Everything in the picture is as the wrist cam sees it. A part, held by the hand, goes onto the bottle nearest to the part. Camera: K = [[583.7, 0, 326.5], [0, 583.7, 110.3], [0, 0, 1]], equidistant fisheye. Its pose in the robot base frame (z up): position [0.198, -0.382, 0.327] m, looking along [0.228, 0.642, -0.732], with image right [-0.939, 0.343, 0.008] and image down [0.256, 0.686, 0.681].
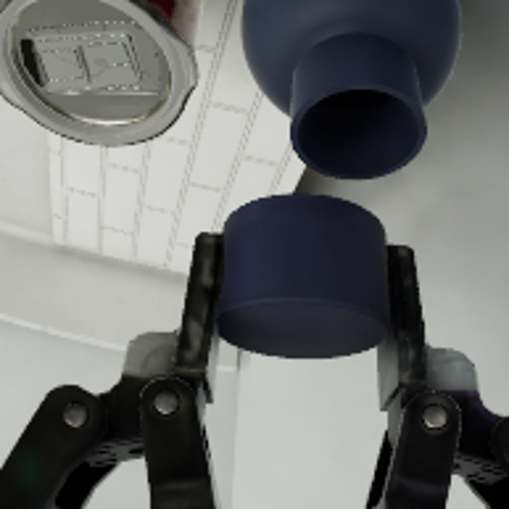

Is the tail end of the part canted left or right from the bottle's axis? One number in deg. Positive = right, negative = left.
-1
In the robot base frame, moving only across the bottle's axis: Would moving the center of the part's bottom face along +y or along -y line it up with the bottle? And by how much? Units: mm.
9 mm -y
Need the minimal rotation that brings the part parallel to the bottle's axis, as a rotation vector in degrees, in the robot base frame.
[5, -3, 0]
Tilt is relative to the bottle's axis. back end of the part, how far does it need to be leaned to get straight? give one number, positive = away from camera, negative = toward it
-6°
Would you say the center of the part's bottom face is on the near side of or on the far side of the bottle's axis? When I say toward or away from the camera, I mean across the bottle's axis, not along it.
Far side
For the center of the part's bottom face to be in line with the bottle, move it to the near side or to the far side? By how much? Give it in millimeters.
15 mm to the near side
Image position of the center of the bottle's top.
(358, 135)
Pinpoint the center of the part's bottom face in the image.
(304, 235)
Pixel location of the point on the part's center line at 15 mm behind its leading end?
(302, 288)
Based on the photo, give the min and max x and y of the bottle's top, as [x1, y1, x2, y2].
[289, 82, 427, 180]
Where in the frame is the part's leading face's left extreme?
(223, 234)
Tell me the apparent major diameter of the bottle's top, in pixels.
138
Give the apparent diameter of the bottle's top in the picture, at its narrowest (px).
97
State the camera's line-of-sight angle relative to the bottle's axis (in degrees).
46
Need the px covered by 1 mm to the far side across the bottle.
2.7
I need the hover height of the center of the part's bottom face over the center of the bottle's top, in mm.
21
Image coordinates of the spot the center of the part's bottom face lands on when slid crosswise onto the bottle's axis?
(362, 198)
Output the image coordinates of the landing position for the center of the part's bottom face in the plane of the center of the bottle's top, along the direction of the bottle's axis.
(305, 173)
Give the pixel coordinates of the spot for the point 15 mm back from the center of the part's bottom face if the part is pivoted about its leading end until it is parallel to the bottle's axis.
(303, 285)
